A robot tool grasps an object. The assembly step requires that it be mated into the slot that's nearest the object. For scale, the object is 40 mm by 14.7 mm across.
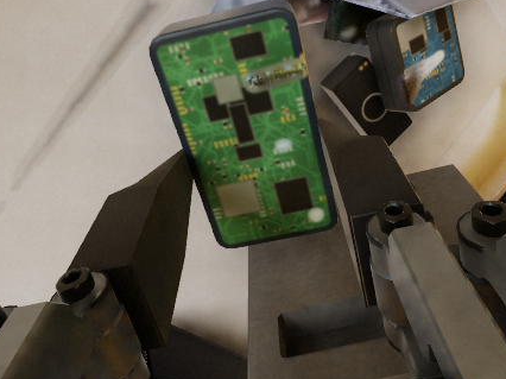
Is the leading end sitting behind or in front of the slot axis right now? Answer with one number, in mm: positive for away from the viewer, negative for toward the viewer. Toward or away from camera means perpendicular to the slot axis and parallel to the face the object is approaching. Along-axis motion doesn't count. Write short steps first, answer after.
Leading end at (279, 227), slot at (345, 320)
Gap along the axis ≈ 21.1 mm
Pushed straight in, it lands at (292, 274)
Its miss has a component of 58.2 px away from the viewer
Scale that way ≈ 2.44 px/mm
Offset = 58.2 / 2.44 = 23.9 mm
Final answer: +23.9
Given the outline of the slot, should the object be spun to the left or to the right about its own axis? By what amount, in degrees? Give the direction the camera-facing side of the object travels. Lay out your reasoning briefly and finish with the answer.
Across its leading end, its midline runs from (225, 237) to (333, 216)
Matched to the slot, that would run from (225, 238) to (333, 214)
So it's rolled about 2° to the left
Final answer: right, 2 degrees
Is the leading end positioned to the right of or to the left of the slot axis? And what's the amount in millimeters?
left, 12.5 mm
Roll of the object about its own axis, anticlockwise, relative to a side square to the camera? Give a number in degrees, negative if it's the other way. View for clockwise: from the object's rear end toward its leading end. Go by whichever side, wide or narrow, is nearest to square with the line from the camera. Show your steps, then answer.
Across its leading end, its midline runs from (225, 237) to (333, 216)
Square to the camera, that would run from (225, 242) to (331, 211)
So it's rolled about 9° clockwise
Final answer: -9
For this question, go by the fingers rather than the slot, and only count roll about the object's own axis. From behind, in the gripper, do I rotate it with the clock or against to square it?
against
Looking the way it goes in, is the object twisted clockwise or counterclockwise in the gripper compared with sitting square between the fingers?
It's twisted clockwise in the gripper.
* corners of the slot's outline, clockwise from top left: (277, 313), (404, 285), (422, 328), (280, 359)
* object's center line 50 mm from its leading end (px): (240, 90)
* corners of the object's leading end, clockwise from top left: (227, 223), (330, 203), (336, 231), (223, 252)
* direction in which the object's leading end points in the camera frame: [0.23, 0.89, 0.39]
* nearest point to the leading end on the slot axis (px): (332, 268)
